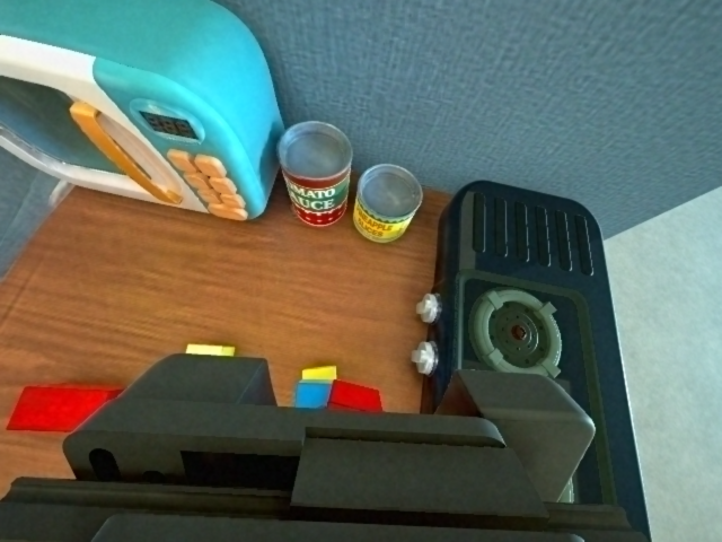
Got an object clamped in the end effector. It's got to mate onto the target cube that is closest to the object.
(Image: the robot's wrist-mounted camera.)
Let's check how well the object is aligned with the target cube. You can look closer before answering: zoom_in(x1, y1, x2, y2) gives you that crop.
zoom_in(280, 340, 460, 520)
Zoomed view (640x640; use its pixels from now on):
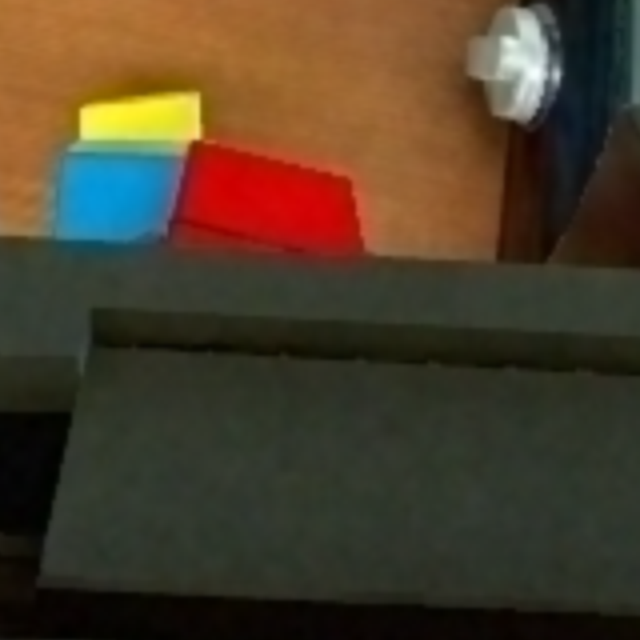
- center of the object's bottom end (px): (251, 244)
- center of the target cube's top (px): (134, 243)
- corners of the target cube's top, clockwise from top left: (58, 151), (223, 155), (214, 339), (39, 338)
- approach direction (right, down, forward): [-0.11, 0.31, 0.94]
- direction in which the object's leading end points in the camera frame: [-0.03, 0.05, 1.00]

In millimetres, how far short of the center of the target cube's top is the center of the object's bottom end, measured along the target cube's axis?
Hard to tell from nearly end-on: about 0 to 9 mm. A look from the side would help.
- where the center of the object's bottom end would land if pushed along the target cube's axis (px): (249, 238)

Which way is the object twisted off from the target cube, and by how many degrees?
Clockwise, 12°

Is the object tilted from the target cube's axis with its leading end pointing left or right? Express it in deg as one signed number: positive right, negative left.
5

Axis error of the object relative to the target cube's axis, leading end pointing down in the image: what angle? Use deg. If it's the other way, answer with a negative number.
-15
